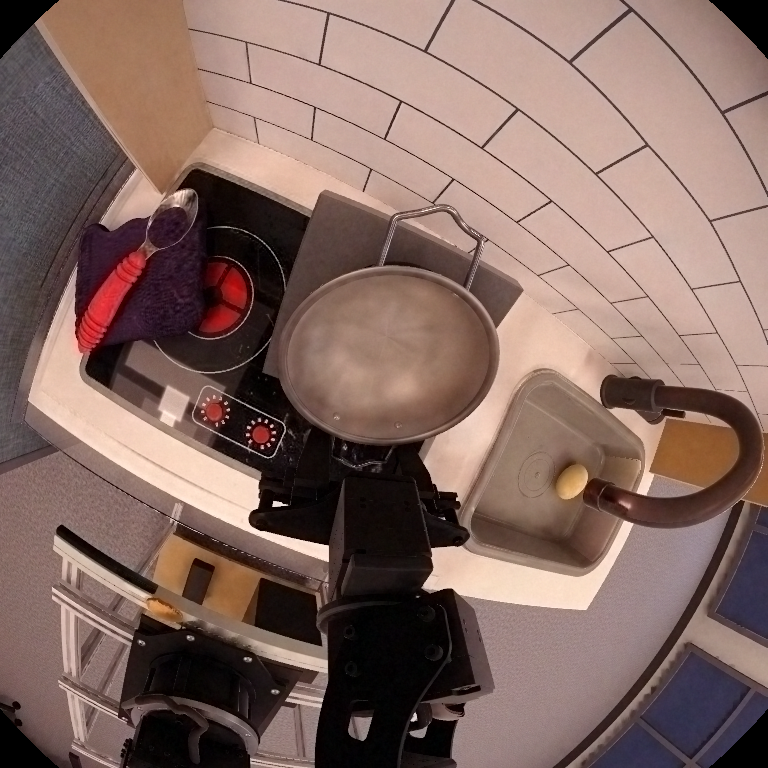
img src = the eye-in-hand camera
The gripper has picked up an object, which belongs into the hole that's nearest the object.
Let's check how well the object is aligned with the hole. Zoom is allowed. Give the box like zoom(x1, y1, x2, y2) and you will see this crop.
zoom(240, 200, 510, 470)
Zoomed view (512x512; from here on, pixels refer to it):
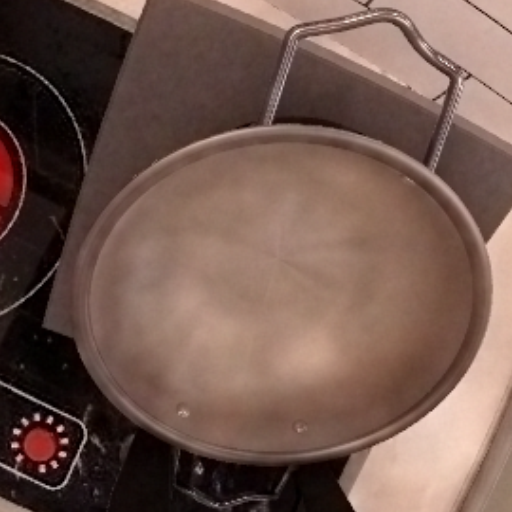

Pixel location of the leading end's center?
[277, 256]

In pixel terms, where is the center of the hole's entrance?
[294, 238]

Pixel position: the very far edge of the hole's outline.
[288, 339]

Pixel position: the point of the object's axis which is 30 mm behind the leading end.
[283, 327]

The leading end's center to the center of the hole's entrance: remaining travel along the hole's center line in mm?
20.0 mm

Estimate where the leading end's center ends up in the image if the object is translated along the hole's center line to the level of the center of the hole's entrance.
[280, 220]

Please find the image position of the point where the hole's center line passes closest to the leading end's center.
[293, 275]

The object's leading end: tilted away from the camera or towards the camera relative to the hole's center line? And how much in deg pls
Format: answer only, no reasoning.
towards, 1°

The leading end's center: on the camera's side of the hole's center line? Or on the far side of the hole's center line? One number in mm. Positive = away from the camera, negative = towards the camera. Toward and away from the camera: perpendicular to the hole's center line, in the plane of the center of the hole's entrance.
-5.8

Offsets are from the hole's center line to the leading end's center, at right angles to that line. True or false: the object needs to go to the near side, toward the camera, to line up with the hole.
False

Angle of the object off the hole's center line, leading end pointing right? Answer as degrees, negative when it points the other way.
-5

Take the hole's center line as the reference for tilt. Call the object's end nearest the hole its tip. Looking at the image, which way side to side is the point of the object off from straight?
Left
